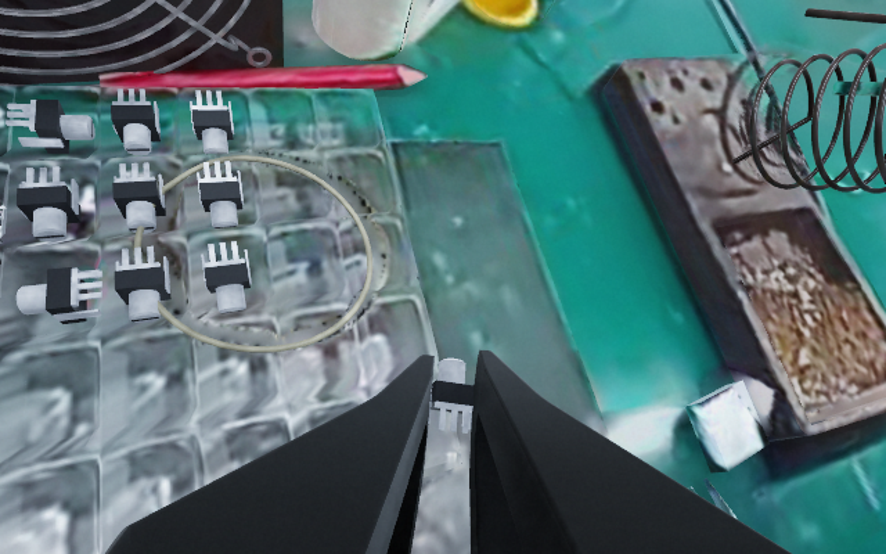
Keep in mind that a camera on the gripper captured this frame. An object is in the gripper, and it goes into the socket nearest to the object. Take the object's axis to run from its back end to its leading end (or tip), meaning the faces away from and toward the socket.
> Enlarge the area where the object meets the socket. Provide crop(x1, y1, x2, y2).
crop(280, 304, 530, 554)
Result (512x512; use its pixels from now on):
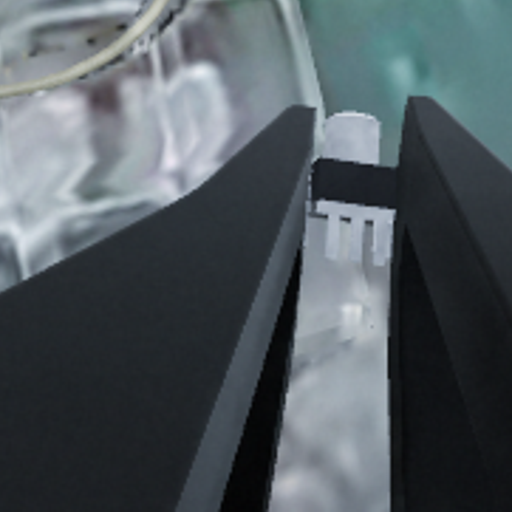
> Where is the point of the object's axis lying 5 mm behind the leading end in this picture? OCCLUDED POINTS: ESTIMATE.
[348, 192]
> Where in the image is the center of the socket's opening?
[277, 245]
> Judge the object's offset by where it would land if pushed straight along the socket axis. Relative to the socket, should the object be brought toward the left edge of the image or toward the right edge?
It should be brought toward the left edge.
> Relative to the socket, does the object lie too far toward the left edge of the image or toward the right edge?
It lies too far toward the right edge.
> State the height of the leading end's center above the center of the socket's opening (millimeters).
9.4
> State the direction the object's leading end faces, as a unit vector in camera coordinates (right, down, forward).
[-0.27, 0.40, 0.87]
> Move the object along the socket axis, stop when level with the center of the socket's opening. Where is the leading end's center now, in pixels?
[316, 215]
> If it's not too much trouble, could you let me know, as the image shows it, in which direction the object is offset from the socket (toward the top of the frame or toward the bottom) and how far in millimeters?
Toward the top of the frame, 3.9 mm
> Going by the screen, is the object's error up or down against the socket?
The error is up on the screen.
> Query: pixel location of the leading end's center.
[336, 200]
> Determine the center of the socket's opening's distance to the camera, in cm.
12.8 cm
